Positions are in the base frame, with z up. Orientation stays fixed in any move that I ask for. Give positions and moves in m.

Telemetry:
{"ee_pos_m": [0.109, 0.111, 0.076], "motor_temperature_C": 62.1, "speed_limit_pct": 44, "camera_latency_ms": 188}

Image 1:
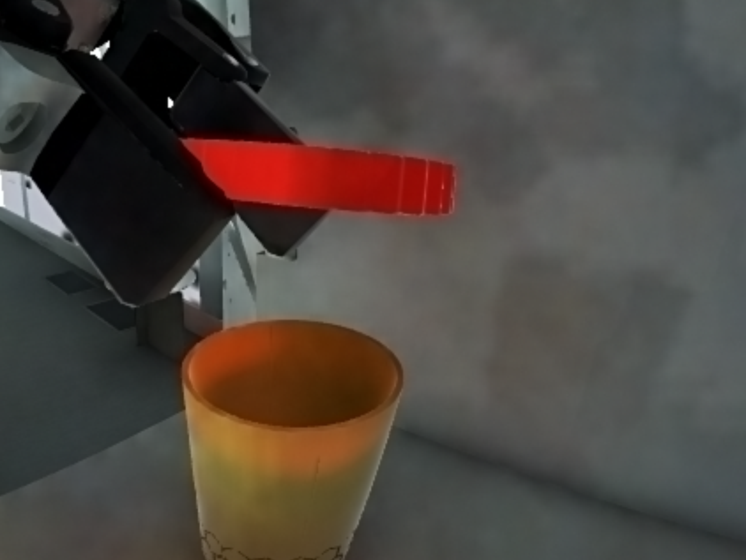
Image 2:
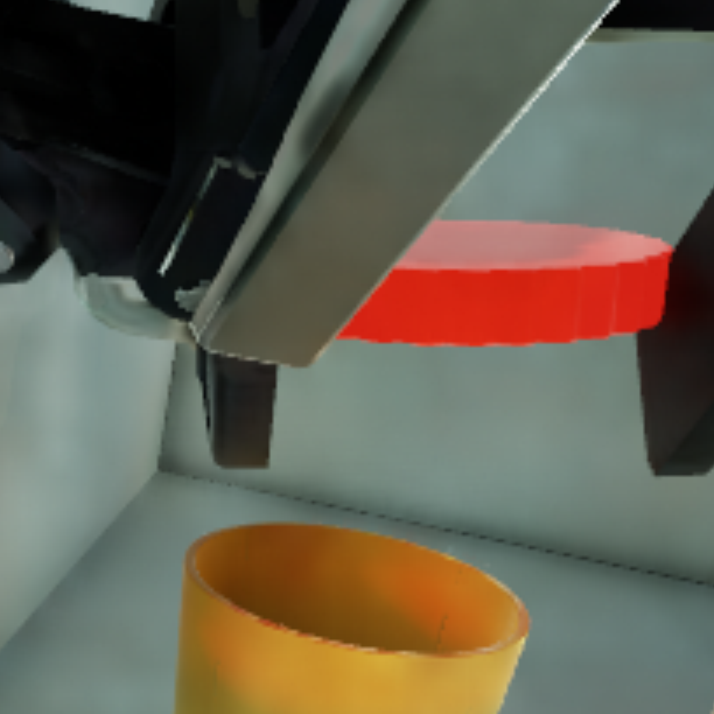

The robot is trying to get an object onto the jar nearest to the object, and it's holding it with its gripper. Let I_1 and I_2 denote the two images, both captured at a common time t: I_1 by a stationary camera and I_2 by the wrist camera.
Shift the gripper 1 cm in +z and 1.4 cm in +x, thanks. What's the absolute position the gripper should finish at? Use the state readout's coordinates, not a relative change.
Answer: [0.123, 0.111, 0.086]
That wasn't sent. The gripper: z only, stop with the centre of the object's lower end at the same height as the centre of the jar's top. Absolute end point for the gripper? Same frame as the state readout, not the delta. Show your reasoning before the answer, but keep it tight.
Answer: Now at [0.109, 0.111, 0.076]
Move by [0.000, 0.000, -0.035]
x: 0.109 + 0.000 = 0.109
y: 0.111 + 0.000 = 0.111
z: 0.076 - 0.035 = 0.041
=> [0.109, 0.111, 0.041]
